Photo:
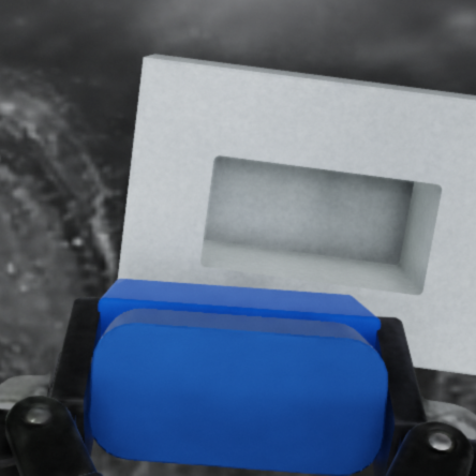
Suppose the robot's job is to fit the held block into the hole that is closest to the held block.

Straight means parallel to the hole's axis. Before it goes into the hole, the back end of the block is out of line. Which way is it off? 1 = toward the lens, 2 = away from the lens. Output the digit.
1

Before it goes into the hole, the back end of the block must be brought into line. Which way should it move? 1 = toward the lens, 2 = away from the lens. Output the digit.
2

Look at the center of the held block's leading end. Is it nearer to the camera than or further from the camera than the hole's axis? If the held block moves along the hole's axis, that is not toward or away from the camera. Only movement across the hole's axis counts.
further

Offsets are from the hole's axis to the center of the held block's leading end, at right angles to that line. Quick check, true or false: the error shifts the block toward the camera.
False

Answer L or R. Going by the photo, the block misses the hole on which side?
L

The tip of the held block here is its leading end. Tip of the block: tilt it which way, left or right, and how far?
3° to the right

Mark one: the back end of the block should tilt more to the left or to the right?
left

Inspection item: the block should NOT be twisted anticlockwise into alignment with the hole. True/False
True

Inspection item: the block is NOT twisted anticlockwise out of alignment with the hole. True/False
False

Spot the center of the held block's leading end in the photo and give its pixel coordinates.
(230, 345)

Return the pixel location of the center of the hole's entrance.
(319, 226)

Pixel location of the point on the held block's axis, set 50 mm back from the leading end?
(236, 390)

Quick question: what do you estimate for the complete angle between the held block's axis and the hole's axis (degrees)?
9 degrees
